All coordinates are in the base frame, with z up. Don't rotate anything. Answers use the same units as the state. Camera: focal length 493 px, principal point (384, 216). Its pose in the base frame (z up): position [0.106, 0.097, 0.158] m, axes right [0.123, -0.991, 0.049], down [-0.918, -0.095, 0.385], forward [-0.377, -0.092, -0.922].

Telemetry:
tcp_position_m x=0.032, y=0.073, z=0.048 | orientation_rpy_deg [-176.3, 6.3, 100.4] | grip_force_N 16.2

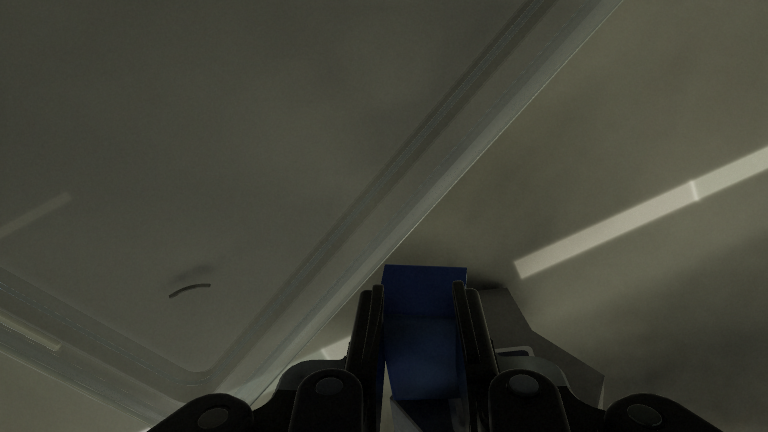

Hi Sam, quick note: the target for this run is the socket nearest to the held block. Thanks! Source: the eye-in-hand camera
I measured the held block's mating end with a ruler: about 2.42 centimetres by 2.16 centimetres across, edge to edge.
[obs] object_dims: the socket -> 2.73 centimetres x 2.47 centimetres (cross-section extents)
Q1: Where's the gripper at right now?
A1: x=0.032, y=0.073, z=0.048
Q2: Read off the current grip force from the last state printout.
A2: 16.2 N
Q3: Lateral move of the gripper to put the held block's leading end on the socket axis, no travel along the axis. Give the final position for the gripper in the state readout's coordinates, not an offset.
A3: x=0.036, y=0.056, z=0.054
